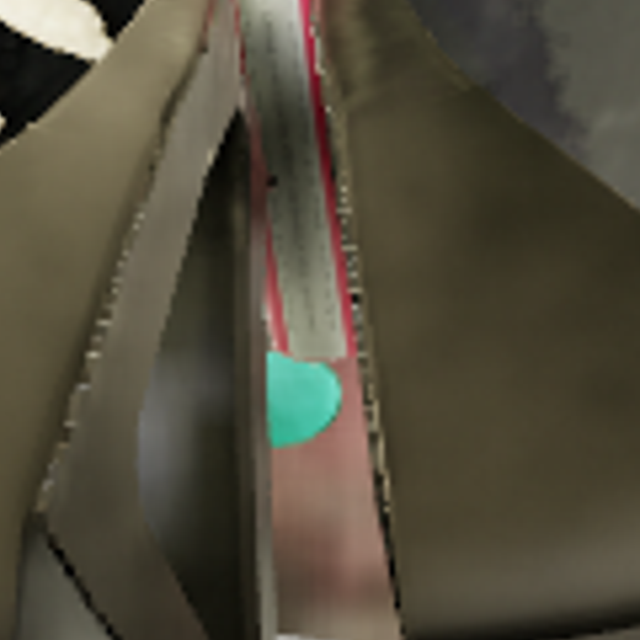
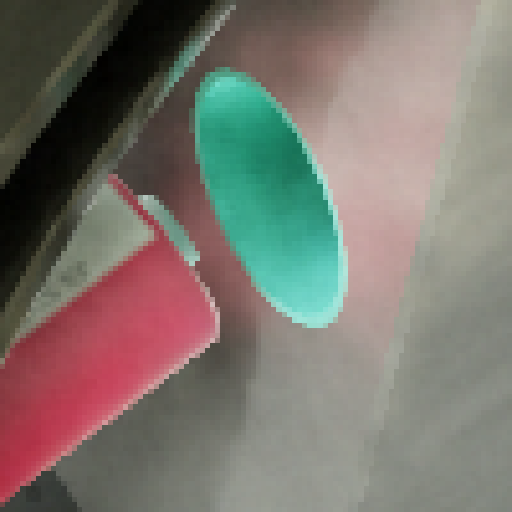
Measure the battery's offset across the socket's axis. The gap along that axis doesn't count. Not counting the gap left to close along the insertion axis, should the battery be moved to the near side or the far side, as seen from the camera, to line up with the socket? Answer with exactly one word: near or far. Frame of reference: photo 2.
near
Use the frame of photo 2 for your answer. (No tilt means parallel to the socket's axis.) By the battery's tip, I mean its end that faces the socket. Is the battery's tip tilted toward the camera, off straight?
Yes.
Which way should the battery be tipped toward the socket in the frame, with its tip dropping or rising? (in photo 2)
dropping
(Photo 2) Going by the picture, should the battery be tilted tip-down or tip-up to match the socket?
tip-down
